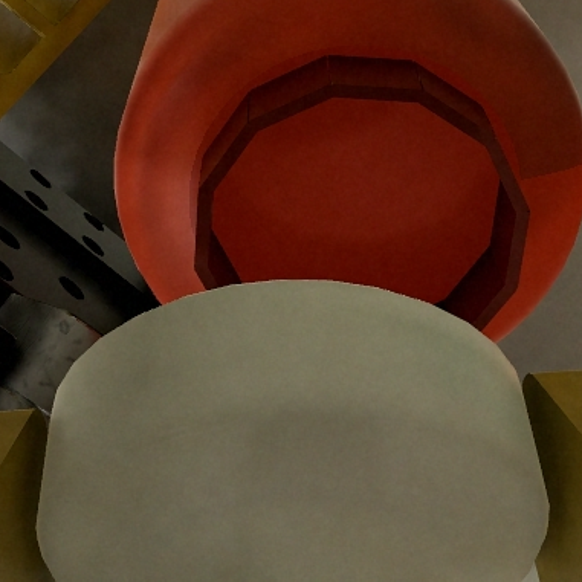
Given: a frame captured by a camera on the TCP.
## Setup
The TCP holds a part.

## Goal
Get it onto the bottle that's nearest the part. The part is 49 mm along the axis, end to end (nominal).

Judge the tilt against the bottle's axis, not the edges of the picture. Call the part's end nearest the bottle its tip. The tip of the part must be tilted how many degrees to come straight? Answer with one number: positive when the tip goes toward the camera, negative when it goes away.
-21°
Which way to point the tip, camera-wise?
Away from the camera.
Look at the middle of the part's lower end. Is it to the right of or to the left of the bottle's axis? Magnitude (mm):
8.1 mm left
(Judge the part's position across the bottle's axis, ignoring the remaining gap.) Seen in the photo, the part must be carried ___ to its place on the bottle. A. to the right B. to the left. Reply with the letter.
A
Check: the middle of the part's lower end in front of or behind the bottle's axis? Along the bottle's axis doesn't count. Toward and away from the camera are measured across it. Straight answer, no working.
Behind
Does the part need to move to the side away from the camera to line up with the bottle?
No
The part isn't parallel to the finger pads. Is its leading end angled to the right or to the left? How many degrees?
1° right
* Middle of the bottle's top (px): (359, 239)
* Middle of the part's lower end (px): (287, 421)
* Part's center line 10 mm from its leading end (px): (292, 530)
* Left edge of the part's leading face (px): (56, 437)
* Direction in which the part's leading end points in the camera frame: [-0.02, -0.66, 0.75]
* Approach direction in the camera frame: [0.01, -0.35, 0.94]
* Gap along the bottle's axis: 21.8 mm
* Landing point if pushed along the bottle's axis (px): (285, 292)
